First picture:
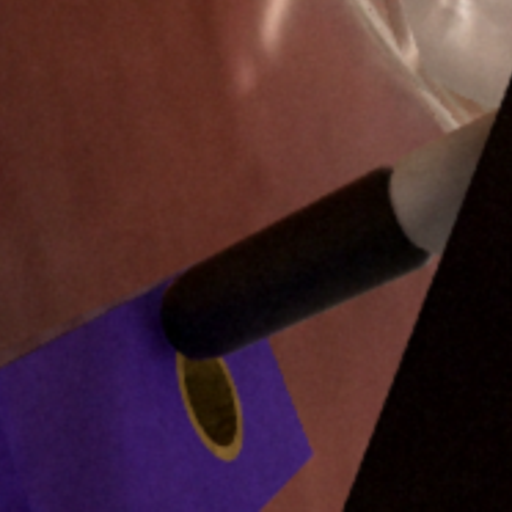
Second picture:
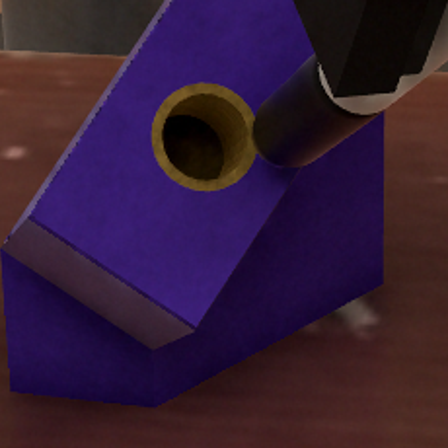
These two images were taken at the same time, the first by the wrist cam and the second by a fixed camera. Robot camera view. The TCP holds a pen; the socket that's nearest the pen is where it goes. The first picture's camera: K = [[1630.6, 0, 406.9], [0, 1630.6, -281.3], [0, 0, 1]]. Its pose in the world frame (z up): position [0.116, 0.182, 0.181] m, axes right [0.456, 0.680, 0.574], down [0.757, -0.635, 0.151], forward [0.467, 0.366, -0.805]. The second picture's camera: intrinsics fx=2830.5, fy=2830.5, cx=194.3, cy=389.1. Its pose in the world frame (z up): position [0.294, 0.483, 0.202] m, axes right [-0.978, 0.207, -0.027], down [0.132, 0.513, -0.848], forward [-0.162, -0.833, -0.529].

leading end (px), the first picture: [179, 325]
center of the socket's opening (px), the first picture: [210, 393]
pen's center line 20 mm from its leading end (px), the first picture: [343, 244]
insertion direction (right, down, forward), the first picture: [-0.88, 0.44, 0.15]
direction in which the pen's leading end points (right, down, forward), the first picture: [-0.82, 0.49, 0.30]
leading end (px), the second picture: [279, 138]
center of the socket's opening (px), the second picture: [205, 137]
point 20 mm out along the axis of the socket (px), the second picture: [233, 112]
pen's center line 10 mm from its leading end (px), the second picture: [306, 116]
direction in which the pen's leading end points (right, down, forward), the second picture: [-0.28, 0.17, 0.95]
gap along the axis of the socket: 1.6 mm
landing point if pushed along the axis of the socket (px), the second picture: [277, 140]
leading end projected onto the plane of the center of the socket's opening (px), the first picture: [165, 331]

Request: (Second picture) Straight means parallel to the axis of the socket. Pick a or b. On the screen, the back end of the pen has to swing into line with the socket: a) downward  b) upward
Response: a

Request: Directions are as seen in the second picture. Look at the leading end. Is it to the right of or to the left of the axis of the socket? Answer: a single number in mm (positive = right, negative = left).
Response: 8.8

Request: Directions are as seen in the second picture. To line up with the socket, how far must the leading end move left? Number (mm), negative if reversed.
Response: 8.8

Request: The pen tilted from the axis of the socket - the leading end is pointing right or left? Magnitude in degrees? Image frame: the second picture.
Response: 7° left

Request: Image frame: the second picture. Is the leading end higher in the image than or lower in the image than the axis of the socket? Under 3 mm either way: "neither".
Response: neither
